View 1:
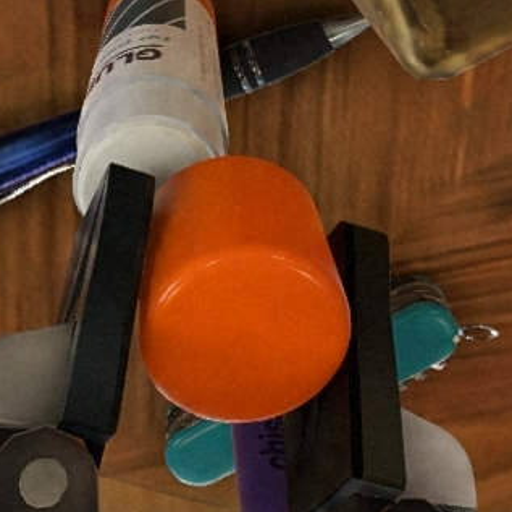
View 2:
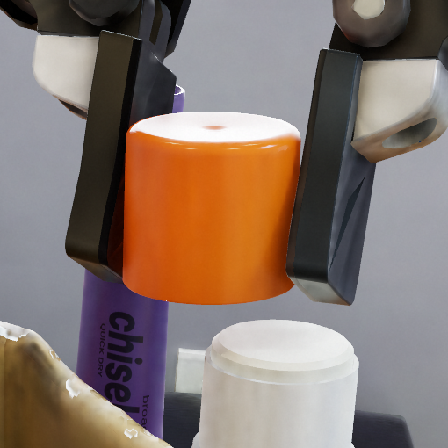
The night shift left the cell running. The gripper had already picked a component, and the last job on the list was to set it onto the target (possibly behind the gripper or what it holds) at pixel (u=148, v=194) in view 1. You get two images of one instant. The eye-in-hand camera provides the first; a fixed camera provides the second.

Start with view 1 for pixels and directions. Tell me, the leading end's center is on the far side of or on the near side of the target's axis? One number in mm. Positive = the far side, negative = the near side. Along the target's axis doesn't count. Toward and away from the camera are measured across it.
3.3

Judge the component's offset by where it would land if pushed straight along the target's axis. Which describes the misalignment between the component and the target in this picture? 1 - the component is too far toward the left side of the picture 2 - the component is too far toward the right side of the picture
2

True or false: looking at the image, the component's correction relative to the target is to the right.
False

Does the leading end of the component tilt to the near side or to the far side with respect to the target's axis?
near side

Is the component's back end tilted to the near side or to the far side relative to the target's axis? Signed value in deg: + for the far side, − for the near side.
3

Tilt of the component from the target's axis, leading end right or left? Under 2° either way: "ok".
left

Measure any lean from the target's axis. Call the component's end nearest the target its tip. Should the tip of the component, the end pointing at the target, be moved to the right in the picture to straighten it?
Yes

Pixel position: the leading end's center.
[229, 235]

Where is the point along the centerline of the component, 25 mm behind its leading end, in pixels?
[252, 343]

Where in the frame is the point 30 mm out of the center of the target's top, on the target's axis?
[143, 304]

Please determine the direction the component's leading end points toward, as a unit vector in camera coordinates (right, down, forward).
[-0.14, -0.33, 0.93]

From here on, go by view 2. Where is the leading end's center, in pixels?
[209, 281]

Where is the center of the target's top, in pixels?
[284, 339]

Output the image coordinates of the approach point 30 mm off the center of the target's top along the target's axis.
[298, 158]

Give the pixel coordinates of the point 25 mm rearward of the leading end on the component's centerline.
[210, 127]

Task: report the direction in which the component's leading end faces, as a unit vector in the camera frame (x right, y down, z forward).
[-0.03, 0.97, 0.25]

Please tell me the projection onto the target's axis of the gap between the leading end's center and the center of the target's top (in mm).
8.2 mm

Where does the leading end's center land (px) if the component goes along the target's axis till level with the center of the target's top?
[206, 329]

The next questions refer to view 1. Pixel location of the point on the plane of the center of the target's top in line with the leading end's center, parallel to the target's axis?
[226, 209]
